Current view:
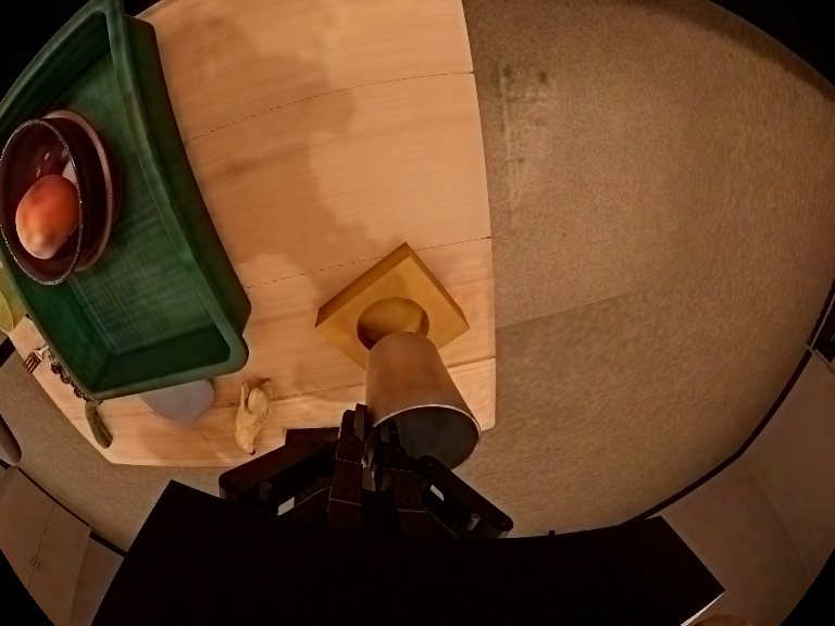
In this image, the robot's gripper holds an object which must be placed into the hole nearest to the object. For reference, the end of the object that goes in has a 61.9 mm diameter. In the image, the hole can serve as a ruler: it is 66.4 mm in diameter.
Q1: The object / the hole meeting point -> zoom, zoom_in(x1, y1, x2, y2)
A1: zoom_in(290, 230, 540, 480)
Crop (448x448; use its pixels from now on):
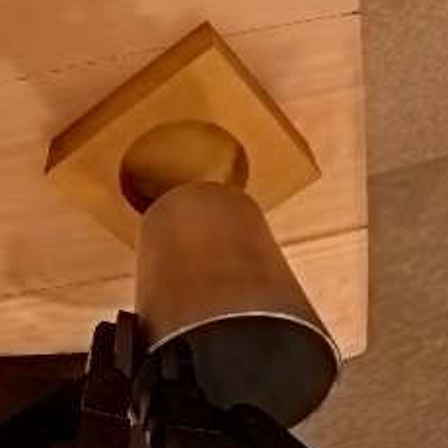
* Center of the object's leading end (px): (201, 234)
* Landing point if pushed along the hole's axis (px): (194, 187)
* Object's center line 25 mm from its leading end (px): (208, 268)
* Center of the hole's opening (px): (184, 175)
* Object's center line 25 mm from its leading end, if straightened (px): (206, 272)
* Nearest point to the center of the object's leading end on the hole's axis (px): (190, 223)
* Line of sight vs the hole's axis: 36.1°
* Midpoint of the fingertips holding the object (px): (138, 348)
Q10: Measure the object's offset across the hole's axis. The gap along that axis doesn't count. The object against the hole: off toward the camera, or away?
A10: away
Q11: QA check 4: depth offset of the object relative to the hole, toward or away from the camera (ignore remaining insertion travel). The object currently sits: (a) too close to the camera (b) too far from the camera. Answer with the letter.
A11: b
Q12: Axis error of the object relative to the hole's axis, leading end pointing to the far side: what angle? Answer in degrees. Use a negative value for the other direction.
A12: +6.2
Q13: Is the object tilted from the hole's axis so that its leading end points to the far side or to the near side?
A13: Far side
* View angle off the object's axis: 35.8°
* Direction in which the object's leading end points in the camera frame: [-0.16, -0.45, 0.88]
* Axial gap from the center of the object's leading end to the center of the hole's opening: 36.9 mm
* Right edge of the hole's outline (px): (249, 167)
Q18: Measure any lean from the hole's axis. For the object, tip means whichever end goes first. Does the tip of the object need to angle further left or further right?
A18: Further right
